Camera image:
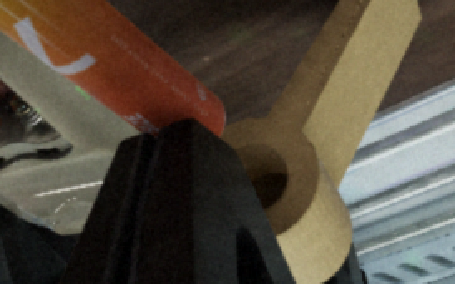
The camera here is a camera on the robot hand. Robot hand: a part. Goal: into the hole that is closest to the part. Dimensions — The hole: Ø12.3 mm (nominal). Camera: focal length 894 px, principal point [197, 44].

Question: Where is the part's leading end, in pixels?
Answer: [200, 129]

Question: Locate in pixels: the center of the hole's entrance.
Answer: [252, 177]

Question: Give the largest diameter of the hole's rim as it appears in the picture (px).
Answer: 73

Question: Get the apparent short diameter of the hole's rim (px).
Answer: 66

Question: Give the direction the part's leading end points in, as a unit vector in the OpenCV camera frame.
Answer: [0.51, 0.47, 0.72]

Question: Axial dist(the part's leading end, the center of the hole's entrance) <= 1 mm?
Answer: No

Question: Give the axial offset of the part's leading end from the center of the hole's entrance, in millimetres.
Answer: 27.4

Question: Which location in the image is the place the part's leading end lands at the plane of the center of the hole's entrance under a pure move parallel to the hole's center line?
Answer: [254, 198]

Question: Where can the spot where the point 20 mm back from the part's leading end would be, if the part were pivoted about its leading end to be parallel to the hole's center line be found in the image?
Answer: [147, 62]

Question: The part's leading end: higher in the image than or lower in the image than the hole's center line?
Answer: Lower

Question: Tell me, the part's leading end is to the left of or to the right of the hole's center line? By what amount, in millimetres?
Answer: 0.1 mm right

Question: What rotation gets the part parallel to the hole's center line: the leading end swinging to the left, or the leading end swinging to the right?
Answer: Left

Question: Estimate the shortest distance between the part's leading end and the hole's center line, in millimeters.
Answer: 3.7
